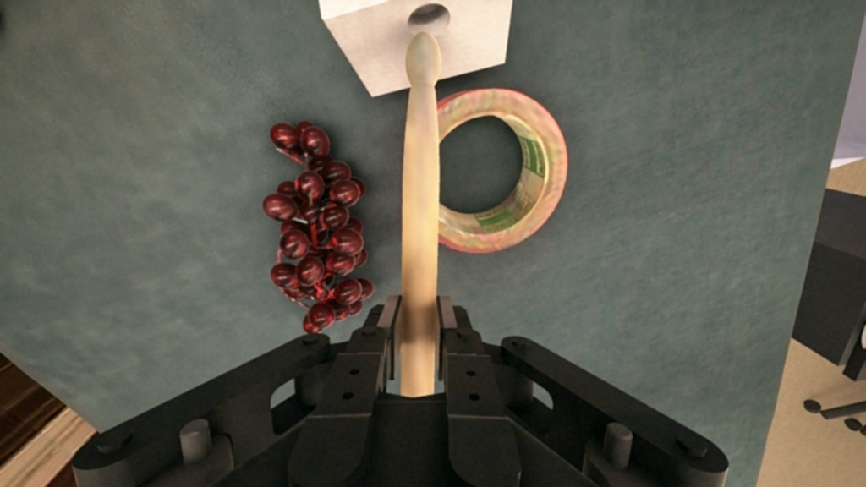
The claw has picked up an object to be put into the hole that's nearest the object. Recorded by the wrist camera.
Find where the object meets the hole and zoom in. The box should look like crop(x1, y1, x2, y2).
crop(290, 0, 490, 200)
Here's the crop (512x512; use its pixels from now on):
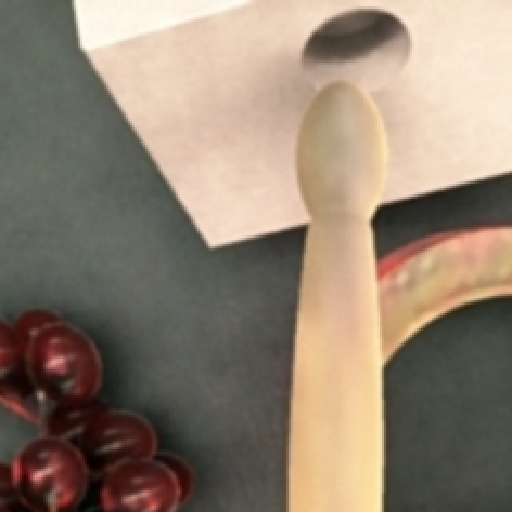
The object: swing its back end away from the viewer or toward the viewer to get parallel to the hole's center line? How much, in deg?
14° toward
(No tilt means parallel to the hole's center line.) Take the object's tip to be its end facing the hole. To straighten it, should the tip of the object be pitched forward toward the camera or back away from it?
The tip should be pitched back away from the camera.
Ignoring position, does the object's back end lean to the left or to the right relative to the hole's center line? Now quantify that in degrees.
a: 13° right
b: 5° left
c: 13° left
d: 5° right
c
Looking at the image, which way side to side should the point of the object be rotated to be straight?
Left
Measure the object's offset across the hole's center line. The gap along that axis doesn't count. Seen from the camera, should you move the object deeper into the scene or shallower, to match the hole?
Deeper
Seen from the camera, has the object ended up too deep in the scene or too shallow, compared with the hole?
Too shallow
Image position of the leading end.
(342,82)
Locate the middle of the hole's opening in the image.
(356,55)
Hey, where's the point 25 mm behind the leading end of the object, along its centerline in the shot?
(339,247)
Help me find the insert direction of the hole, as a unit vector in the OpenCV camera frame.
[-0.17, -0.98, 0.09]
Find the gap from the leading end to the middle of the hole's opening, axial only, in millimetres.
4.6
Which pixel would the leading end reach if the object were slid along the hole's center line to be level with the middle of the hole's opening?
(337,56)
